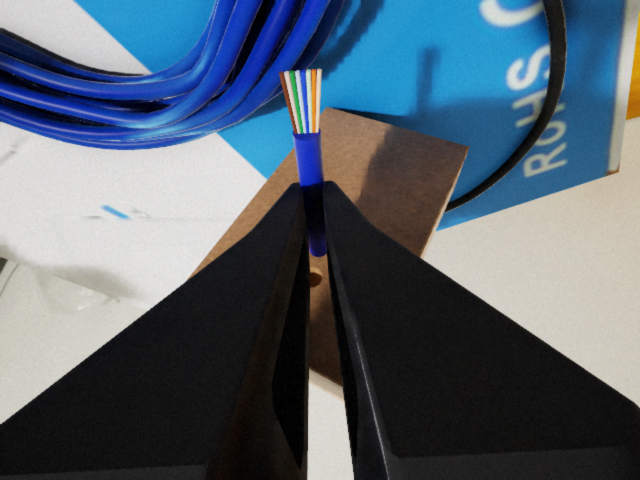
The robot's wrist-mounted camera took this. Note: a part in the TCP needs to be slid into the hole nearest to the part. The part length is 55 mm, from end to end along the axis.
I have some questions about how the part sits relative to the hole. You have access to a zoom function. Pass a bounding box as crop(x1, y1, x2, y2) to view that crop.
crop(250, 160, 390, 300)
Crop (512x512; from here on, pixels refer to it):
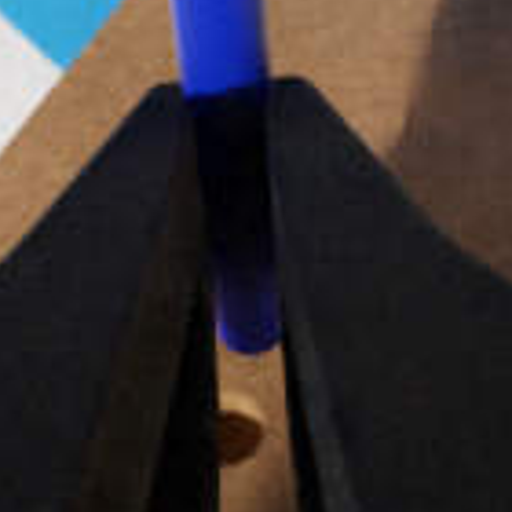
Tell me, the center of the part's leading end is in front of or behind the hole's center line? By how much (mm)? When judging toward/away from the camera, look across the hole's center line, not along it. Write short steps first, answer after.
Leading end at (252, 325), hole at (222, 428)
Gap along the axis ≈ 14.4 mm
Pushed straight in, it lands at (263, 406)
Its miss has a component of 13.9 px away from the viewer
Scale that way ≈ 9.55 px/mm
Offset = 13.9 / 9.55 = 1.5 mm
Answer: Behind, 1.5 mm
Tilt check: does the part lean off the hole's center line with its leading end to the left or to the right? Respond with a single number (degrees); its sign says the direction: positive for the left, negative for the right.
1
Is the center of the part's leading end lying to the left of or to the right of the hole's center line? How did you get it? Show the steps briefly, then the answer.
Leading end at (252, 325), hole at (222, 428)
Gap along the axis ≈ 14.4 mm
Pushed straight in, it lands at (263, 406)
Its miss has a component of 43.9 px to the right
Scale that way ≈ 10.78 px/mm
Offset = 43.9 / 10.78 = 4.1 mm
Answer: Right
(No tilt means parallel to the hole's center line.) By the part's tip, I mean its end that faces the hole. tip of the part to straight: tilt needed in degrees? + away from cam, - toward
+4°
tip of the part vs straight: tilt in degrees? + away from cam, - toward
-4°
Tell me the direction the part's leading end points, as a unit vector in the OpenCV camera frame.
[0.06, 0.61, 0.79]
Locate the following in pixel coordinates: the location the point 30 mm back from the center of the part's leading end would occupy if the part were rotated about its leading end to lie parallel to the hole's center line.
(218, 80)
